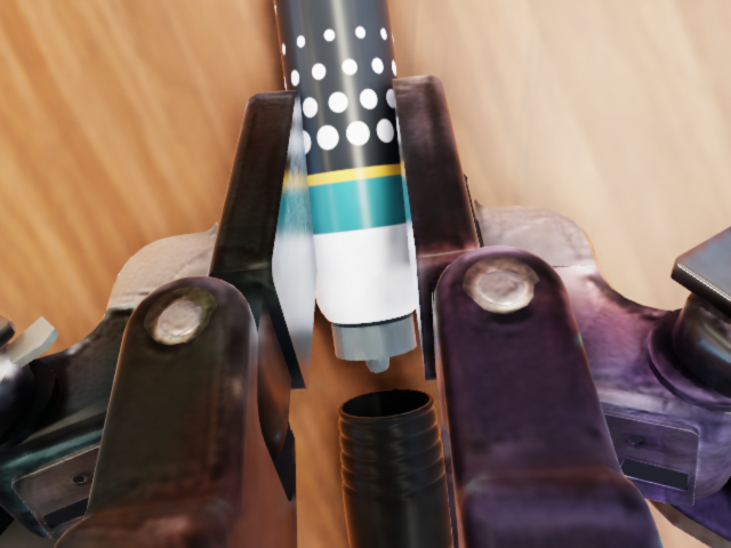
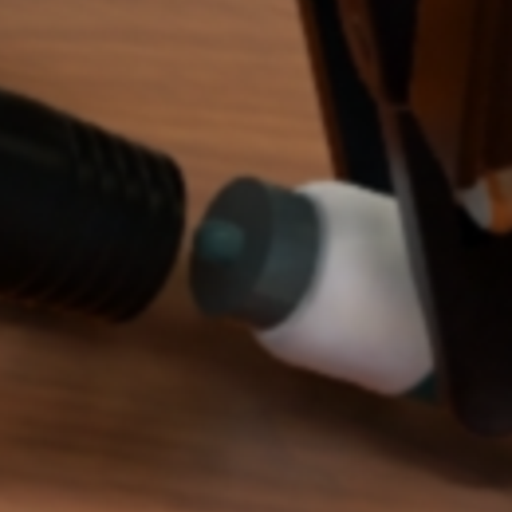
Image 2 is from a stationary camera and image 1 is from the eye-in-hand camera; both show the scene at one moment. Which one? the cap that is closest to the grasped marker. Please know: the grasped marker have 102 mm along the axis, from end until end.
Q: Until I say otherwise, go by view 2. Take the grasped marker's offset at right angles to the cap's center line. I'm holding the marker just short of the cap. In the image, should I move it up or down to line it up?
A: down
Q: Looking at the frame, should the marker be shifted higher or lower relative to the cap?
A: Lower
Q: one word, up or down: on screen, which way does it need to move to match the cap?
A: down
